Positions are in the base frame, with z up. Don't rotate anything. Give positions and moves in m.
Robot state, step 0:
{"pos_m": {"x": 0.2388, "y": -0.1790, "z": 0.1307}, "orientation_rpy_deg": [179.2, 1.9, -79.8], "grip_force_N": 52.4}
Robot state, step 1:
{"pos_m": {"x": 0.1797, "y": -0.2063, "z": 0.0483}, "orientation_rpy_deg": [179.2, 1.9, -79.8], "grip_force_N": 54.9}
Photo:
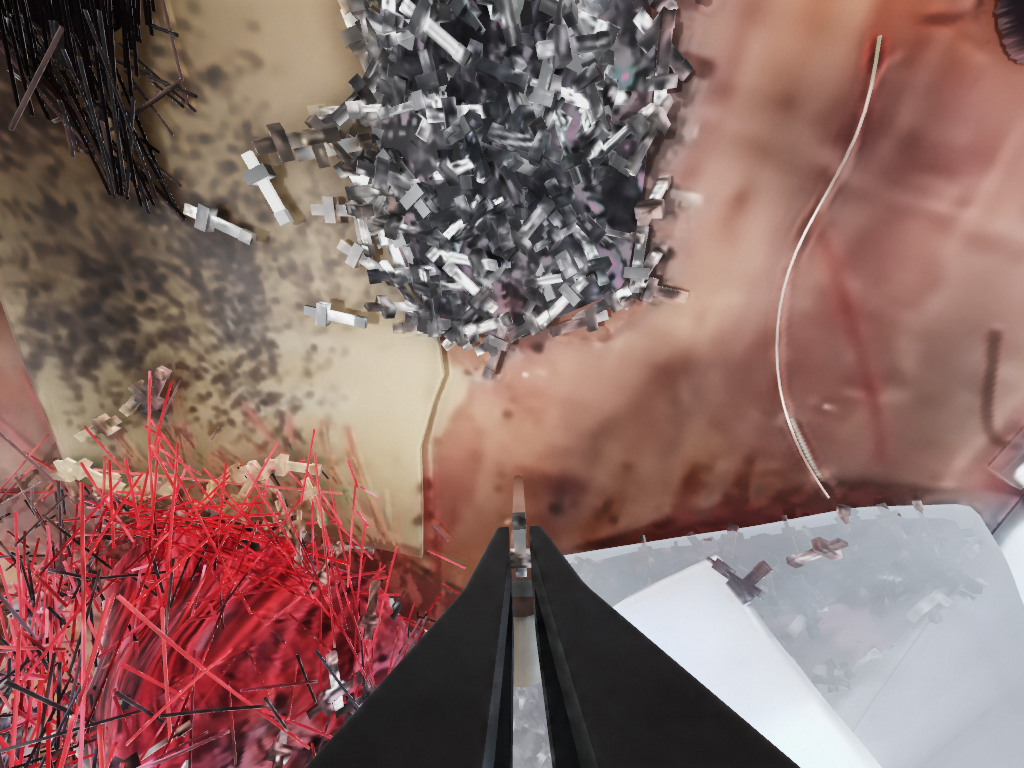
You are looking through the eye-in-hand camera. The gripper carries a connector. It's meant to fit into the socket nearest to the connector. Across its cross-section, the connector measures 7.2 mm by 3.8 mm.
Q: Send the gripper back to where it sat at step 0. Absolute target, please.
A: {"x": 0.2388, "y": -0.1790, "z": 0.1307}
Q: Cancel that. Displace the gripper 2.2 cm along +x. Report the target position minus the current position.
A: {"x": 0.0220, "y": 0.0000, "z": 0.0000}
